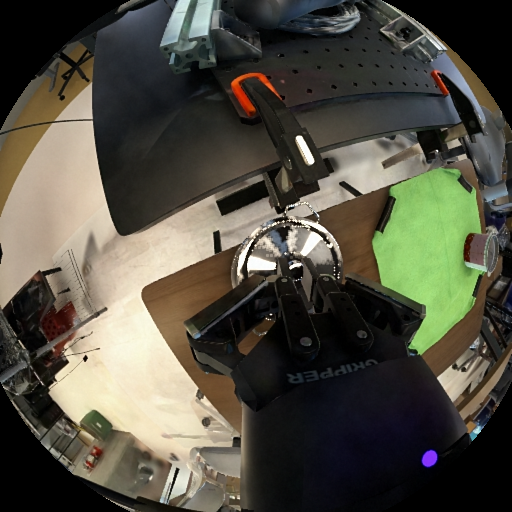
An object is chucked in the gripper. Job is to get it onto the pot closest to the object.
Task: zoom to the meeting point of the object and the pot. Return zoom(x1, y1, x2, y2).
zoom(210, 170, 400, 360)
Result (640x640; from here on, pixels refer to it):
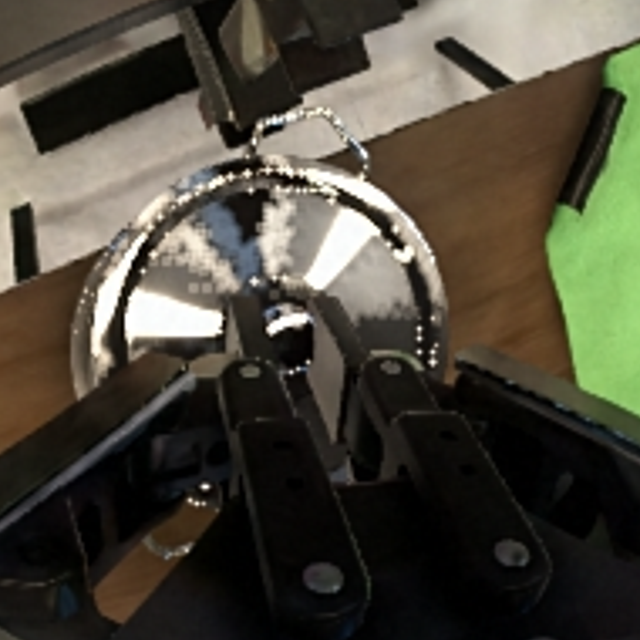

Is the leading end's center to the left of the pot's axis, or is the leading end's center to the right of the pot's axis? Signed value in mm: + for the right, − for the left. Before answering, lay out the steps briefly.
Leading end at (278, 337), pot at (244, 355)
Gap along the axis ≈ 10.5 mm
Pushed straight on, it lands at (271, 329)
Its miss has a component of 26.1 px to the right
Scale that way ≈ 3.48 px/mm
Offset = 26.1 / 3.48 = 7.5 mm
So: 7.5

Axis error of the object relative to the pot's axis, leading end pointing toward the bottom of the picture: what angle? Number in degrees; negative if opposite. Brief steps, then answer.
Leading end at (278, 337)
10 mm back along its center line: (285, 339)
If it were straight, that would be at (285, 346)
The difference has a component of 7.2 px toward the top of the picture
At about 3.86 px/mm, that's 7.2 / 3.86 = 1.9 mm
Its rear end leans asin(1.9 / 10) = 11° that way, so its leading end points toward the bottom of the picture
So: 11

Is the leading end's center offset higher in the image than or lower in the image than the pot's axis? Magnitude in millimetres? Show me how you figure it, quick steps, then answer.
Leading end at (278, 337), pot at (244, 355)
Gap along the axis ≈ 10.5 mm
Pushed straight on, it lands at (271, 329)
Its miss has a component of 26.1 px toward the top of the picture
Scale that way ≈ 3.44 px/mm
Offset = 26.1 / 3.44 = 7.6 mm
So: 7.6 mm higher
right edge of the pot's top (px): (409, 353)
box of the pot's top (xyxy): [72, 179, 409, 510]
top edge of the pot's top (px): (248, 178)
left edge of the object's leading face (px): (93, 337)
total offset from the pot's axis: 10.7 mm
